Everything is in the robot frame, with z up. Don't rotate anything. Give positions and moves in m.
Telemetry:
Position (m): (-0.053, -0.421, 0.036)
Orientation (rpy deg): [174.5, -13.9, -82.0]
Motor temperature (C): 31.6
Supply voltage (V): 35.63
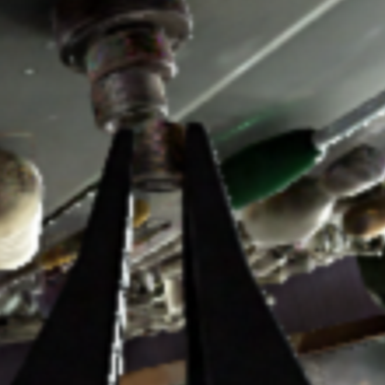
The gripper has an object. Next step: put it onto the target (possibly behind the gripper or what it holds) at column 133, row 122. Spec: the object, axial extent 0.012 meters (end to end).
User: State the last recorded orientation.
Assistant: [174.5, -13.9, -82.0]
